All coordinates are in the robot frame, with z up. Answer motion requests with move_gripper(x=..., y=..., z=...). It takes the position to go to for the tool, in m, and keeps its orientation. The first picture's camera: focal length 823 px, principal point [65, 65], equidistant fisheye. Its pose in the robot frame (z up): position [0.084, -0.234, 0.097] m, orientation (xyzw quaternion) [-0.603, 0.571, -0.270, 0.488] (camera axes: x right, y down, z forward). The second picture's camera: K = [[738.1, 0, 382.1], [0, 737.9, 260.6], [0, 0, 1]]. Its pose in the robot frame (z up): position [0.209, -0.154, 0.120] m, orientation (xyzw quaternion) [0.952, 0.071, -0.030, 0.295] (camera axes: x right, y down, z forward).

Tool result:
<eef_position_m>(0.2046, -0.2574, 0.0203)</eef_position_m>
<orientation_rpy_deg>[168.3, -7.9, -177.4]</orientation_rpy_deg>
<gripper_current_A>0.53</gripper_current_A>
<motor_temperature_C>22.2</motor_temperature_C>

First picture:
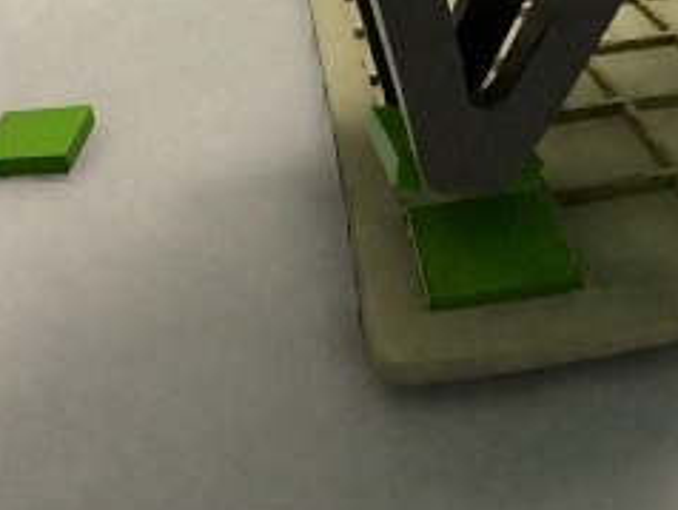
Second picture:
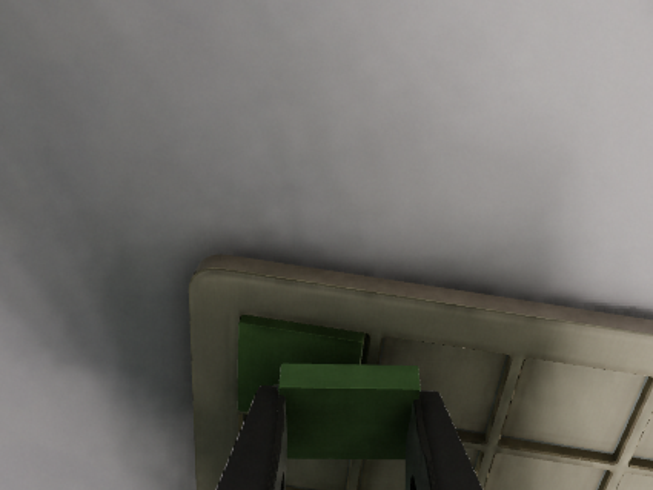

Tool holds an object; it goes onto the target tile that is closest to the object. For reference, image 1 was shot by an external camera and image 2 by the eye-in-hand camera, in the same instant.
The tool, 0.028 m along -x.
move_gripper(x=0.1766, y=-0.2574, z=0.0203)
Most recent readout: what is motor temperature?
22.2 C
